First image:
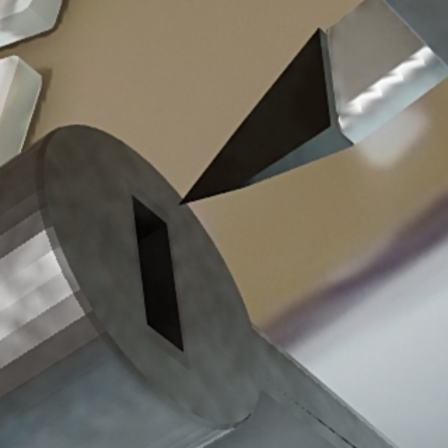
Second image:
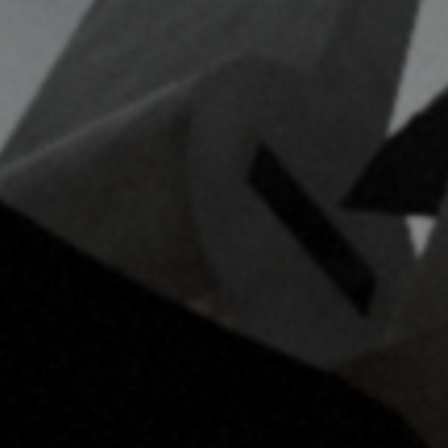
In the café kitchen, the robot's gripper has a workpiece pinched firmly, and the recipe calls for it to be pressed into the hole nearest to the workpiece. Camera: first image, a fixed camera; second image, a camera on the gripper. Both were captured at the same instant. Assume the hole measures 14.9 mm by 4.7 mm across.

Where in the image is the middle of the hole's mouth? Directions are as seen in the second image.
[313, 230]
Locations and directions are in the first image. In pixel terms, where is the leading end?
[177, 205]
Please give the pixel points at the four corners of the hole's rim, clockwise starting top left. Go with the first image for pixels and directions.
[131, 194], [166, 223], [184, 353], [147, 324]
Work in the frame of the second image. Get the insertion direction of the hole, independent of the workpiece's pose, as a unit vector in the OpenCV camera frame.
[-0.84, 0.40, 0.35]
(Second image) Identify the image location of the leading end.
[336, 208]
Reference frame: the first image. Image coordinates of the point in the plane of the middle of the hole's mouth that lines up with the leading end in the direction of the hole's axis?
[134, 234]
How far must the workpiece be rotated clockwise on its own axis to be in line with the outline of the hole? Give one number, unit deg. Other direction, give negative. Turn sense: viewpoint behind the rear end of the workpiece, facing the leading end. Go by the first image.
-6
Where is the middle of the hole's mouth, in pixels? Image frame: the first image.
[157, 272]
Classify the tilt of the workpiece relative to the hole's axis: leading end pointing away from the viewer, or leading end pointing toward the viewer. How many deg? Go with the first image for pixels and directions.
away, 4 deg
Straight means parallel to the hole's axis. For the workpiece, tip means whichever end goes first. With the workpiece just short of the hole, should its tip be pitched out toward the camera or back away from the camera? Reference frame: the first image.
Out toward the camera
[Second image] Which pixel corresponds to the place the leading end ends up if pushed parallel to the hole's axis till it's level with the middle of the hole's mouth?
[285, 230]
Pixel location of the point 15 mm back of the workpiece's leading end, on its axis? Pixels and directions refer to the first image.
[316, 99]
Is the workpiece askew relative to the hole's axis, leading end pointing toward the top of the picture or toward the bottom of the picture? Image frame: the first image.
down
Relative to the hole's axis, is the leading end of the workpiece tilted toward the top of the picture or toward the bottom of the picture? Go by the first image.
down
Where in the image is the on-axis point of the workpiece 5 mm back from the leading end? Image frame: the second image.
[391, 187]
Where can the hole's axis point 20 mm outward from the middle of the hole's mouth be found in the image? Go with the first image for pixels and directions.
[356, 145]
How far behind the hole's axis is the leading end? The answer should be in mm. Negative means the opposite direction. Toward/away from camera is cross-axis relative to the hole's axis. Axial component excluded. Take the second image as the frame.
-3.6
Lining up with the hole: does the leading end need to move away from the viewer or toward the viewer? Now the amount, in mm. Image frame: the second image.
away, 3.6 mm
